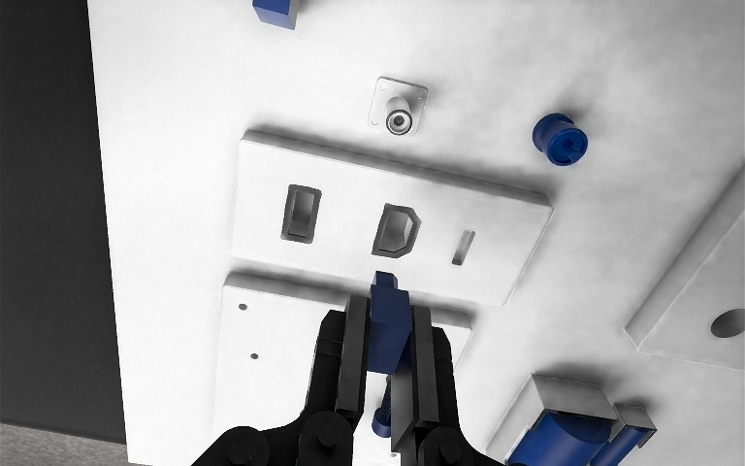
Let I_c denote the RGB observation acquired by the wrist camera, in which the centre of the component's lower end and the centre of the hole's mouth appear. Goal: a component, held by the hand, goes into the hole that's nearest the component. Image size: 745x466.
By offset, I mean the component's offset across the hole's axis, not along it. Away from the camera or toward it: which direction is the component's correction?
Toward the camera.
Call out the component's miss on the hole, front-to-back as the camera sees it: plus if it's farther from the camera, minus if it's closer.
+6.0 mm
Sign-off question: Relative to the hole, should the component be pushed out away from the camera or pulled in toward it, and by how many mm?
In toward the camera, 6.0 mm
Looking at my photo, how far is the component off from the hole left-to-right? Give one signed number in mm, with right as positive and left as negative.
-6.6 mm
